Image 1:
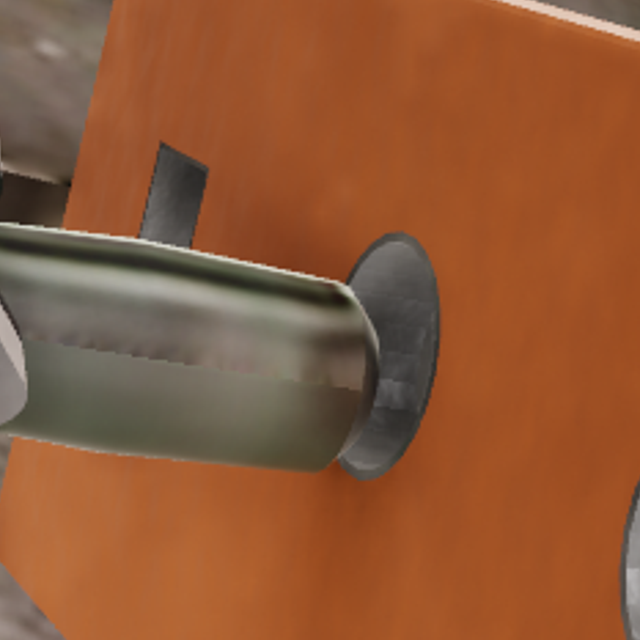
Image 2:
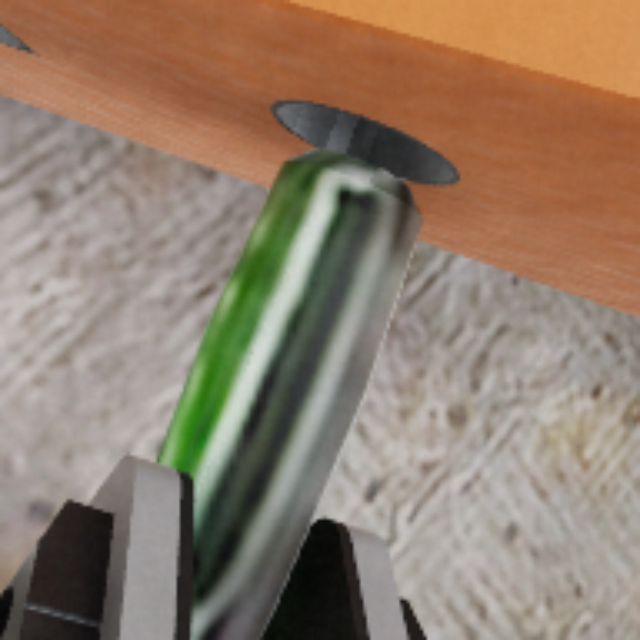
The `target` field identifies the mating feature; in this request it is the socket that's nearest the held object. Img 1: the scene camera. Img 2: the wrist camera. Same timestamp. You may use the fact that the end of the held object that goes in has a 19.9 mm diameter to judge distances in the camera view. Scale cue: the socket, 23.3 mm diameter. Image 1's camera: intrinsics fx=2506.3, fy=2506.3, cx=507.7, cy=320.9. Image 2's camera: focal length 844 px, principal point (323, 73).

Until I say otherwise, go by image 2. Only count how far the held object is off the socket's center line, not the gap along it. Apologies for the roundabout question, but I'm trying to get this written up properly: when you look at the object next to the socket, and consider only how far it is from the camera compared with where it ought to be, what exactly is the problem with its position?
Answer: It's too far from the camera

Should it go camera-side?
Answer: Yes.

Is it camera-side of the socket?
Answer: No.

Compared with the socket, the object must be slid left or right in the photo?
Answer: Left

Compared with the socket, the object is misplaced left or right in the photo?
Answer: Right
